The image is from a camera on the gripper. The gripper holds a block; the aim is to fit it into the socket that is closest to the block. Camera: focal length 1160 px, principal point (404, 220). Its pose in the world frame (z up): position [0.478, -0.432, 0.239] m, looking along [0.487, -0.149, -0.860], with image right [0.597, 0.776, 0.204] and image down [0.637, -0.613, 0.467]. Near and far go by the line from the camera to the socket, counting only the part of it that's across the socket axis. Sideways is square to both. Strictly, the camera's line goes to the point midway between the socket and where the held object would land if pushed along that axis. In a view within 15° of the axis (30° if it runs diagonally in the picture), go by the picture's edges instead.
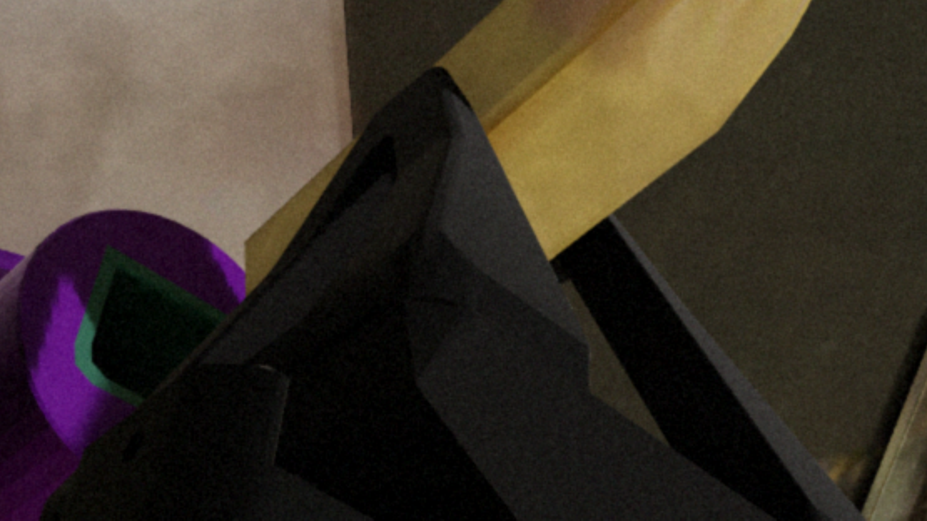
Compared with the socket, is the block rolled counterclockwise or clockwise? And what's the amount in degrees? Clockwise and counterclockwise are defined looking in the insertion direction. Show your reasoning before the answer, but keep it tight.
Across its leading end, its midline runs from (241, 294) to (369, 355)
Matched to the socket, that would run from (241, 287) to (369, 363)
So it's rolled about 7° counterclockwise
=> counterclockwise, 7 deg
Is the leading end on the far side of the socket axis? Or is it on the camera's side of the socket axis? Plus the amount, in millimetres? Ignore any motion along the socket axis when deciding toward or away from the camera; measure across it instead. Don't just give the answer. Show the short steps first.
Leading end at (307, 326), socket at (169, 349)
Gap along the axis ≈ 25.7 mm
Pushed straight in, it lands at (216, 388)
Its miss has a component of 15.4 px away from the camera
Scale that way ≈ 4.22 px/mm
Offset = 15.4 / 4.22 = 3.6 mm
=> far side, 3.6 mm
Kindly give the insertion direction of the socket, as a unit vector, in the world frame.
[0.18, -0.90, -0.39]
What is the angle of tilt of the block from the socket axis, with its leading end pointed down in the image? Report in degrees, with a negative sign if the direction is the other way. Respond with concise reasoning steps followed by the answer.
Leading end at (307, 326)
50 mm back along its center line: (526, 142)
If it were straight, that would be at (531, 173)
The difference has a component of 28.3 px up in the image
At about 7.0 px/mm, that's 28.3 / 7.0 = 4.0 mm
Its rear end leans asin(4.0 / 50) = 5° that way, so its leading end points down in the image
=> +5
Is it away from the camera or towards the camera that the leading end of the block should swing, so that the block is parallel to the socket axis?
away
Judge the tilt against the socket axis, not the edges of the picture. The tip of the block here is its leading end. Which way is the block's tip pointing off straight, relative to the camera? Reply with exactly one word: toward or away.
toward
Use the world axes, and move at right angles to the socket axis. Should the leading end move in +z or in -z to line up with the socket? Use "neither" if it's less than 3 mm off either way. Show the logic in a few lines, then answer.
Move down in the image ≈ -10.3 mm, along [0.87, -0.05, 0.50]
Move away from the camera ≈ -3.7 mm, along [0.47, 0.43, -0.77]
z: -10.3 × 0.5 + -3.7 × -0.77 = -2.3 mm
=> neither
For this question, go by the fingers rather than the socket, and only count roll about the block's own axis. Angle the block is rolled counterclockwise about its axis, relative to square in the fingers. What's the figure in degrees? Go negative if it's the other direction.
+9
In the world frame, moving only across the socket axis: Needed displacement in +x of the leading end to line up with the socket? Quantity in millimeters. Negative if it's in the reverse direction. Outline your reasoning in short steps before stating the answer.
Move down in the image ≈ -10.3 mm, along [0.87, -0.05, 0.50]
Move away from the camera ≈ -3.7 mm, along [0.47, 0.43, -0.77]
x: -10.3 × 0.87 + -3.7 × 0.47 = -10.7 mm
=> -10.7
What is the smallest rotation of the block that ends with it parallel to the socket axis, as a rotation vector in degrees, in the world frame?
[7, 2, -1]
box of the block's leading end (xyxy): [240, 245, 375, 408]
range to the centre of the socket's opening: 20.8 cm
